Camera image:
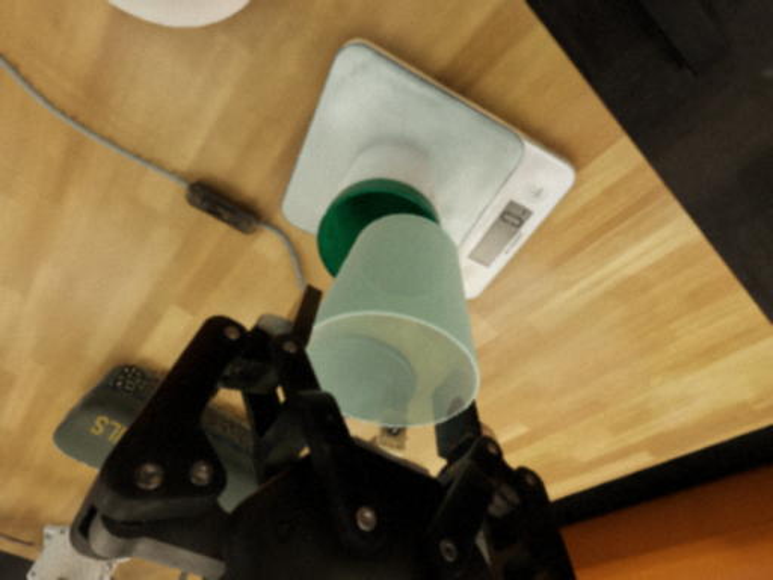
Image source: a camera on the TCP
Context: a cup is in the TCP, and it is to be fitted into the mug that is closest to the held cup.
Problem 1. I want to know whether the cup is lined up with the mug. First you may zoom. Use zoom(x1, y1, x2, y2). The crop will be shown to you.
zoom(230, 160, 580, 510)
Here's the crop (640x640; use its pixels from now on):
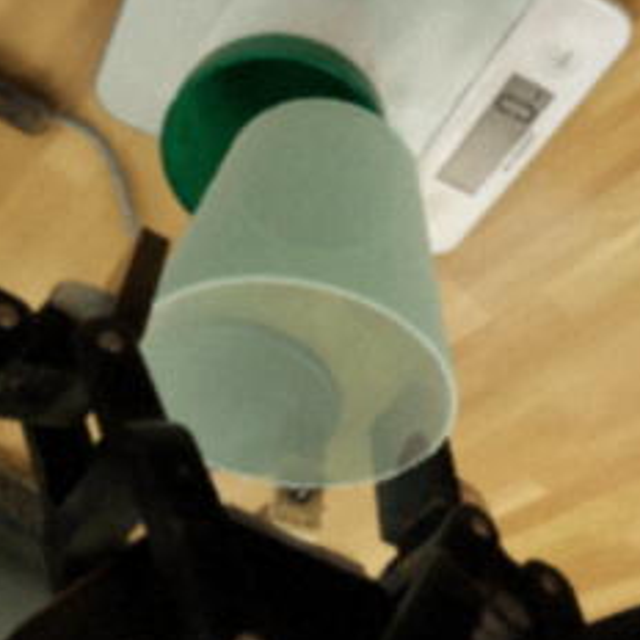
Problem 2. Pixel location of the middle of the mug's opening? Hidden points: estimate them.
(274, 162)
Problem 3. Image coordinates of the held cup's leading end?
(322, 179)
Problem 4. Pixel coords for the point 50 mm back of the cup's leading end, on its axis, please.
(301, 295)
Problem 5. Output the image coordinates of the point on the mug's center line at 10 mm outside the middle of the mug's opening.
(271, 179)
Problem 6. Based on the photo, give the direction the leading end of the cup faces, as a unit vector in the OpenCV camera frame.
[0.14, -0.66, 0.74]
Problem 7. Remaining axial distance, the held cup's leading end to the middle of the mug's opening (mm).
9.3 mm
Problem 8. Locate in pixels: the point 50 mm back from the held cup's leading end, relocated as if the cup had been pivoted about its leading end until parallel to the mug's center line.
(312, 285)
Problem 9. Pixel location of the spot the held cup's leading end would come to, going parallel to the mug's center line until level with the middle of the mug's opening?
(323, 163)
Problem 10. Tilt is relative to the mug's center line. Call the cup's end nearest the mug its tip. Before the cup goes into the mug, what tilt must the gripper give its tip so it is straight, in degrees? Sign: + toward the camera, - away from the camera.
-5°
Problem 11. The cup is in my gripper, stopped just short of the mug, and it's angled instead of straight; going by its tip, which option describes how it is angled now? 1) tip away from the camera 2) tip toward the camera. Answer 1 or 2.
2
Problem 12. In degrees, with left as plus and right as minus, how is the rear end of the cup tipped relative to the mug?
+3°
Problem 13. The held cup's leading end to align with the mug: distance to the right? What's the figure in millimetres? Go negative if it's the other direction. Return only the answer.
-15.6
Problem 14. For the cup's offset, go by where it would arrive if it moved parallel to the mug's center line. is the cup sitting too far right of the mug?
yes
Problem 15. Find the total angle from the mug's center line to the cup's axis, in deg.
5°
